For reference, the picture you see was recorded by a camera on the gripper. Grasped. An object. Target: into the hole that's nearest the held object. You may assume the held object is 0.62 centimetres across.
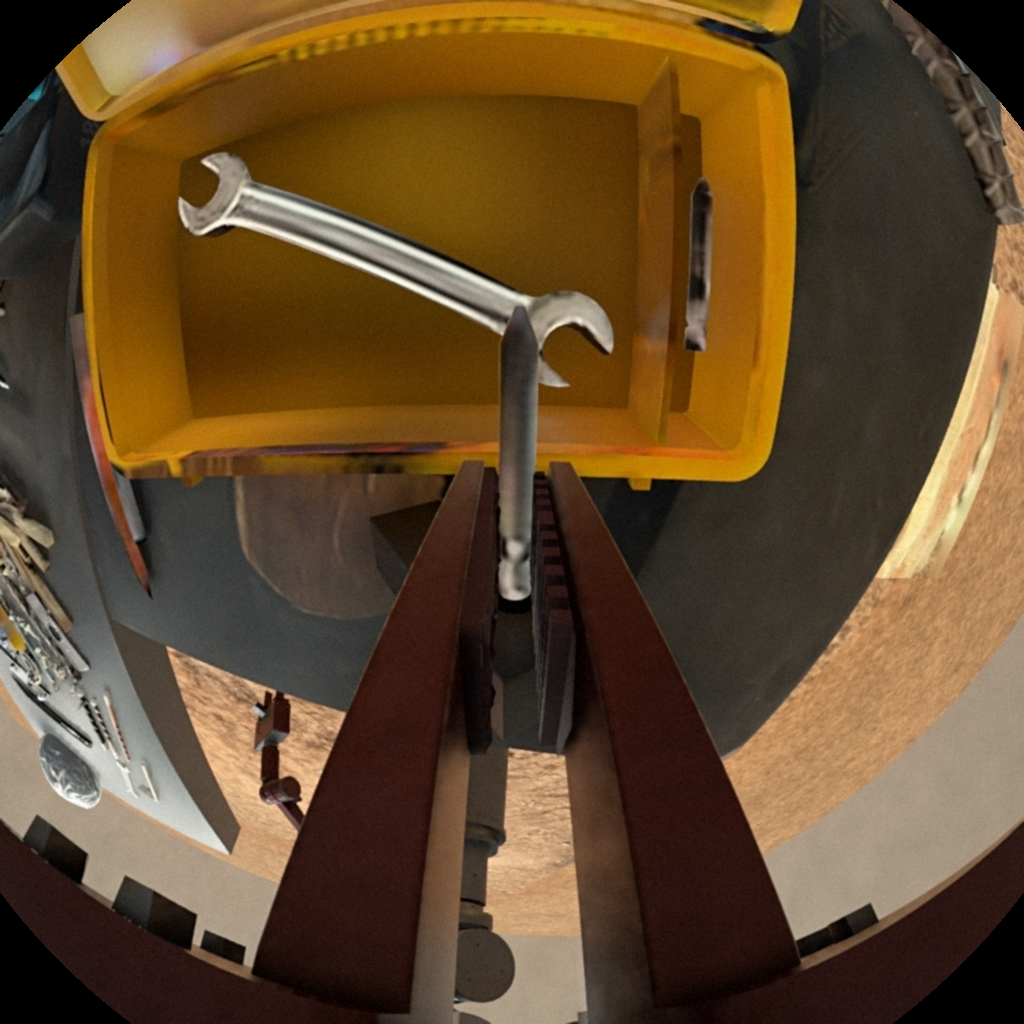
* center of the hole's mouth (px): [514, 599]
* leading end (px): [514, 591]
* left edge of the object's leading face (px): [498, 591]
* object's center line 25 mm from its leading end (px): [517, 473]
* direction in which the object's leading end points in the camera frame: [-0.01, 0.90, 0.43]
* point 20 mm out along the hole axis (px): [515, 515]
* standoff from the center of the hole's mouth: 5.2 mm
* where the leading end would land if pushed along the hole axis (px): [514, 611]
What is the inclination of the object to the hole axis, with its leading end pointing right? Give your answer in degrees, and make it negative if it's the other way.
0
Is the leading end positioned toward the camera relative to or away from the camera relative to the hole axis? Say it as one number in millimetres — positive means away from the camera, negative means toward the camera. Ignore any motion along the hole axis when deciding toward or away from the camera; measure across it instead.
-4.2
